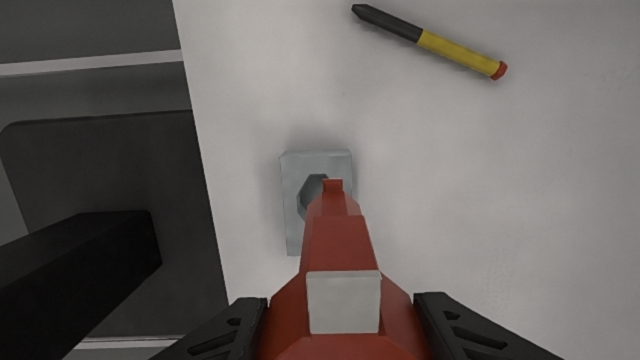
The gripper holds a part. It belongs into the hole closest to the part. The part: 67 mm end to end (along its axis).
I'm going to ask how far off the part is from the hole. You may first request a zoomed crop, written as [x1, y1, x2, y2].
[150, 30, 480, 360]
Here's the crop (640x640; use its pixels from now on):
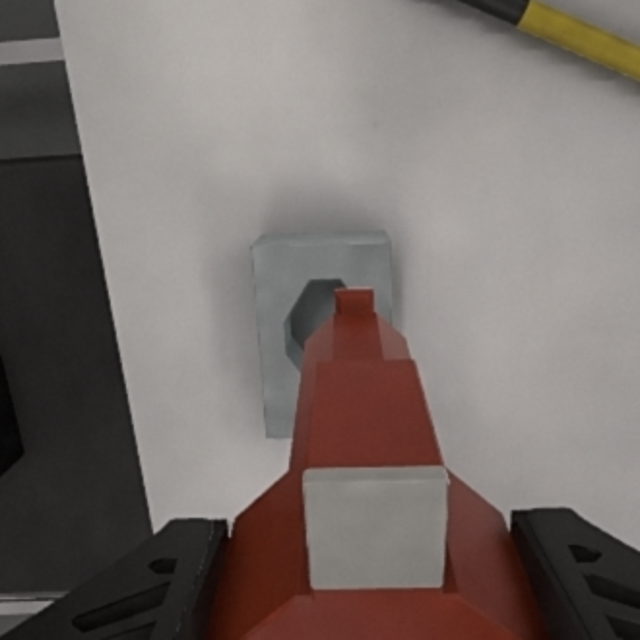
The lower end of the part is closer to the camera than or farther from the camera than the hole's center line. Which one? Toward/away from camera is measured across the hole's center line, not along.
Closer
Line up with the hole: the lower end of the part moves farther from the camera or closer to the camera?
Farther
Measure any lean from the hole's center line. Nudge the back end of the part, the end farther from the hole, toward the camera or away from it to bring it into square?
Toward the camera
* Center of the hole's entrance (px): x=327, y=337
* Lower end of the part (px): x=355, y=350
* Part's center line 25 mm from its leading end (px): x=360, y=424
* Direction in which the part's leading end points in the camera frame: [0.02, -0.37, 0.93]
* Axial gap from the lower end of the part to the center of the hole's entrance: 30.3 mm
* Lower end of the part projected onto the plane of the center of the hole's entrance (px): x=352, y=308
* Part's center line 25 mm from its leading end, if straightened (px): x=359, y=408
